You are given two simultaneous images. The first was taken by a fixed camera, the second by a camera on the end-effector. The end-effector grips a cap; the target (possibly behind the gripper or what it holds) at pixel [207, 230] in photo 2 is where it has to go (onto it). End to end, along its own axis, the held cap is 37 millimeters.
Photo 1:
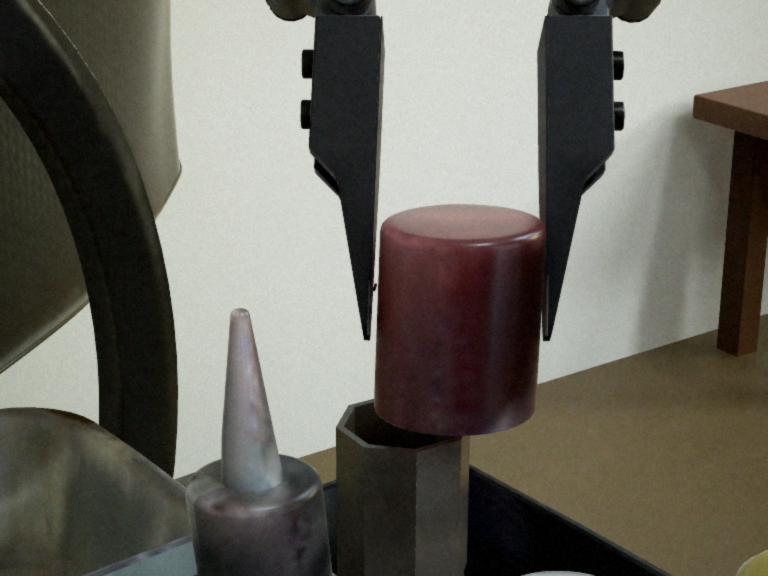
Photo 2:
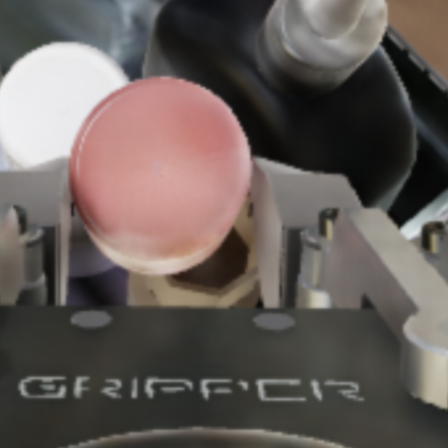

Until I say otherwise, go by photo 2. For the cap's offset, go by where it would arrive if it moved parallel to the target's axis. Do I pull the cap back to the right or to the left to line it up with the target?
right
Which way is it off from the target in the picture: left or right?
Left
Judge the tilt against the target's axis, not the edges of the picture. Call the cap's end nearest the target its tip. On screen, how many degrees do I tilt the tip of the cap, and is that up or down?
5°, down
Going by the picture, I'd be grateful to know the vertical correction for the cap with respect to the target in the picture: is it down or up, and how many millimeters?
Down, 5.9 mm
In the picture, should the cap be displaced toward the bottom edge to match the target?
Yes
